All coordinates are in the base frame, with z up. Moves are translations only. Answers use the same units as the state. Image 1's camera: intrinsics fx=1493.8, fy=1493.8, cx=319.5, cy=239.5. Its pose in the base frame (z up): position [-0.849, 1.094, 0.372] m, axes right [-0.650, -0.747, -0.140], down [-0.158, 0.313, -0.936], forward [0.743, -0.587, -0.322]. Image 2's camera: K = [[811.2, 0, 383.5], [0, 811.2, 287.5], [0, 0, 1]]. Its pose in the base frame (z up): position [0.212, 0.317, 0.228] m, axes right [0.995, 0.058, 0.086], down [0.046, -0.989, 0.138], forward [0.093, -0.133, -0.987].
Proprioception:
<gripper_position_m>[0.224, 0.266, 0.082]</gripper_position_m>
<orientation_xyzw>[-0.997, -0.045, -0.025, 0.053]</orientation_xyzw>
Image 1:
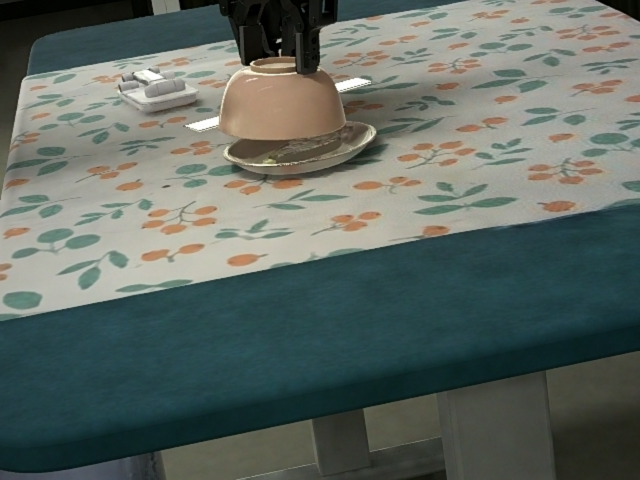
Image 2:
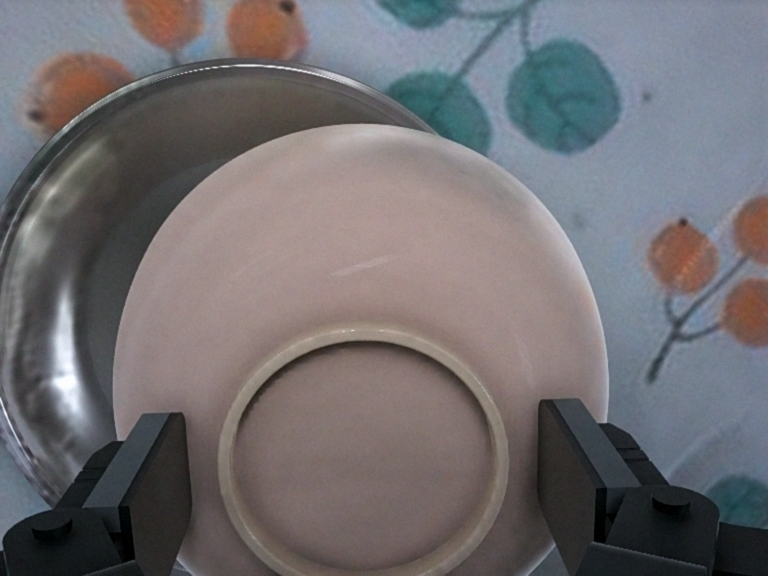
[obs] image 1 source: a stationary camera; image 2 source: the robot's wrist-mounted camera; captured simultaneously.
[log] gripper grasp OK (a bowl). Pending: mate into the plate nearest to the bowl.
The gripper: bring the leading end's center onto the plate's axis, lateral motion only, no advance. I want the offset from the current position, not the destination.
[-0.028, 0.004, 0.000]
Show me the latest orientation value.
[-0.997, -0.045, -0.025, 0.053]
